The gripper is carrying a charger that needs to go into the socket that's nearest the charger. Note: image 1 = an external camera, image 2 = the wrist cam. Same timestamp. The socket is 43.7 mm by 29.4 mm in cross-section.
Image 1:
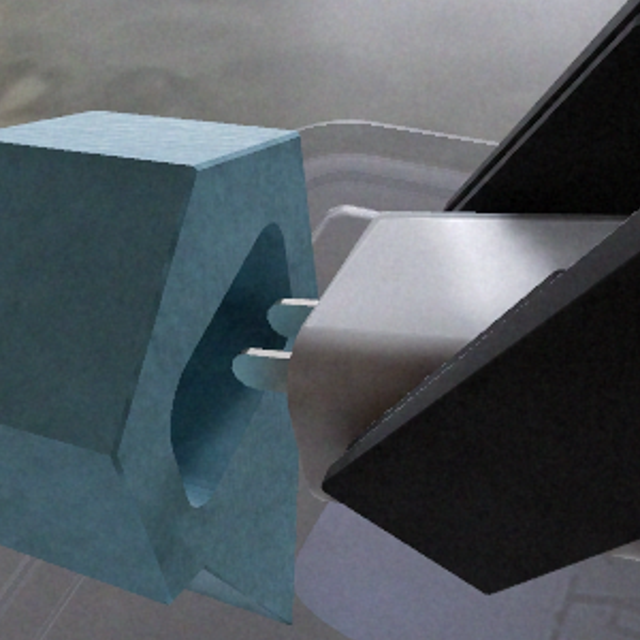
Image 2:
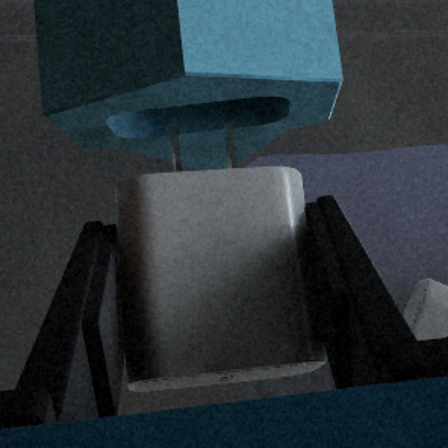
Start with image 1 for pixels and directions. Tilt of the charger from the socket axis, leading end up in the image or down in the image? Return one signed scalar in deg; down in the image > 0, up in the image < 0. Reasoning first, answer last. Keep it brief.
Leading end at (252, 341)
20 mm back along its center line: (382, 353)
If it were straight, that would be at (384, 368)
The difference has a component of 14.1 px up in the image
At about 7.18 px/mm, that's 14.1 / 7.18 = 2.0 mm
Its back end leans asin(2.0 / 20) = 6° that way, so its leading end points down in the image
Answer: 6
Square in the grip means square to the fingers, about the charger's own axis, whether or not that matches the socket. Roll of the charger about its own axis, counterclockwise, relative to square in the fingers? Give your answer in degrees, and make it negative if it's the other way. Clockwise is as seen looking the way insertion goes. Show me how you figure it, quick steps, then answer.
Across its leading end, its midline runs from (248, 326) to (255, 355)
Square in the fingers, that would run from (247, 328) to (256, 353)
So it's rolled about 8° clockwise
Answer: -8
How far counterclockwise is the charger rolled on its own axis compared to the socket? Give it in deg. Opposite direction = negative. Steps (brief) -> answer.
Across its leading end, its midline runs from (248, 326) to (255, 355)
Matched to the socket, that would run from (247, 328) to (257, 353)
So it's rolled about 10° clockwise
Answer: -10
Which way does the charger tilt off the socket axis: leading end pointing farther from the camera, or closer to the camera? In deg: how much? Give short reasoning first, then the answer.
Leading end at (252, 341)
20 mm back along its center line: (382, 353)
If it were straight, that would be at (384, 368)
The difference has a component of 4.0 px closer to the camera
At about 1.61 px/mm, that's 4.0 / 1.61 = 2.5 mm
Its back end leans asin(2.5 / 20) = 7° that way, so its leading end points farther from the camera
Answer: Farther, 7°
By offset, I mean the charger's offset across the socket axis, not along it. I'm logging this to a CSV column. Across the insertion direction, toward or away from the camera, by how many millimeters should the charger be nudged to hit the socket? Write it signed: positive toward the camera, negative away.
-4.2
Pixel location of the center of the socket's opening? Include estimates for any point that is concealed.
(238, 363)
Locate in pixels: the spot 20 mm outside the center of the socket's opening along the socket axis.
(364, 391)
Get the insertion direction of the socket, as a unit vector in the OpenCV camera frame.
[-0.86, -0.20, 0.47]
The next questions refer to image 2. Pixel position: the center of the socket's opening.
(200, 118)
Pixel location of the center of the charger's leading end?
(201, 125)
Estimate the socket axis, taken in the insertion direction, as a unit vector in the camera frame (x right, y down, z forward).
[-0.12, -0.98, 0.16]
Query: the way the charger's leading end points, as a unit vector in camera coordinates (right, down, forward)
[-0.12, -0.94, 0.31]
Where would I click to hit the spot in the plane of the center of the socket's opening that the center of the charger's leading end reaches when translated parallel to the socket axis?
(199, 113)
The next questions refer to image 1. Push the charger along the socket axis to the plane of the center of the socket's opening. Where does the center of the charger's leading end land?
(233, 337)
